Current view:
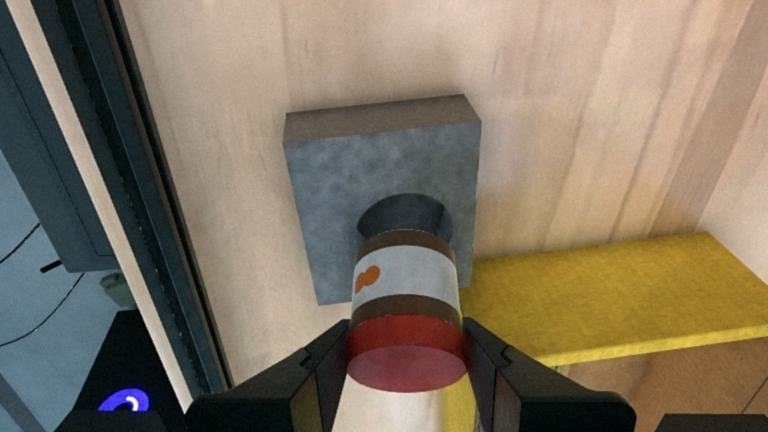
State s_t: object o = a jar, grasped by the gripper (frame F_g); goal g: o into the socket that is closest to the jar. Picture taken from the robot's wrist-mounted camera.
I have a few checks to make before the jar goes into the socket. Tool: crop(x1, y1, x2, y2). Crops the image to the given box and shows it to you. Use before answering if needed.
crop(260, 132, 560, 432)
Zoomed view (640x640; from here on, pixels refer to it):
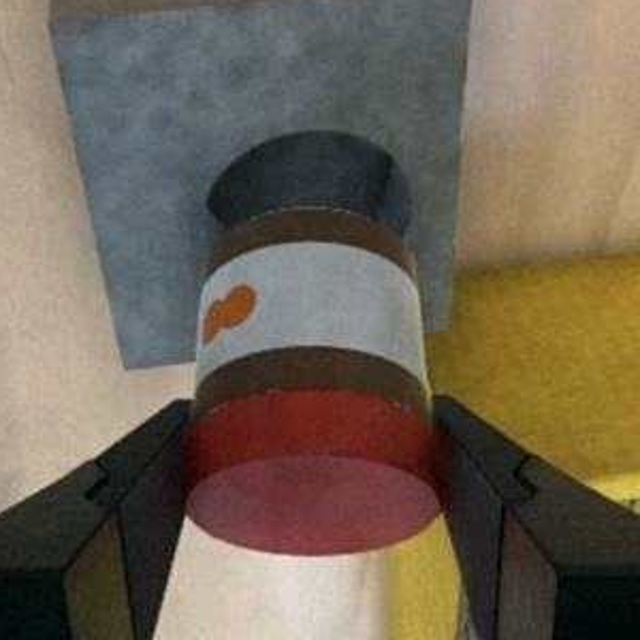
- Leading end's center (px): (308,267)
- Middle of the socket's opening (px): (307,218)
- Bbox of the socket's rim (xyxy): [202, 130, 412, 297]
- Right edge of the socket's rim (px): (412,195)
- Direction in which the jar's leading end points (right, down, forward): [0.02, -0.76, 0.65]
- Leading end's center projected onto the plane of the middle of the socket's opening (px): (303,243)
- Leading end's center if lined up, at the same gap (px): (313,242)
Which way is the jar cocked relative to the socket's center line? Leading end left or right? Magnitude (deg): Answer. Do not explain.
Right, 10 deg
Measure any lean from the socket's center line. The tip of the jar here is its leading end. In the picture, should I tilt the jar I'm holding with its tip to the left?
Yes
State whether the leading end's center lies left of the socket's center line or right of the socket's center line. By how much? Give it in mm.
Left, 2 mm
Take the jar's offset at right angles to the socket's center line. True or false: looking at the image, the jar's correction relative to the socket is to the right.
True
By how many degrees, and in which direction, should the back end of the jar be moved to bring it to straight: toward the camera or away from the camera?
11°, toward the camera
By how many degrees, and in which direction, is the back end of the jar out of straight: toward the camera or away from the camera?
11°, away from the camera
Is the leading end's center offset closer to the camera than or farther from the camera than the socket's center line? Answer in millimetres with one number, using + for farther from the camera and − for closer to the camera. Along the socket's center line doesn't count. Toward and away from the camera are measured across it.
6
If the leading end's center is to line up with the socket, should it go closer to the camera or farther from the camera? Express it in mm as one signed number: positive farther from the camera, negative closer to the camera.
-6
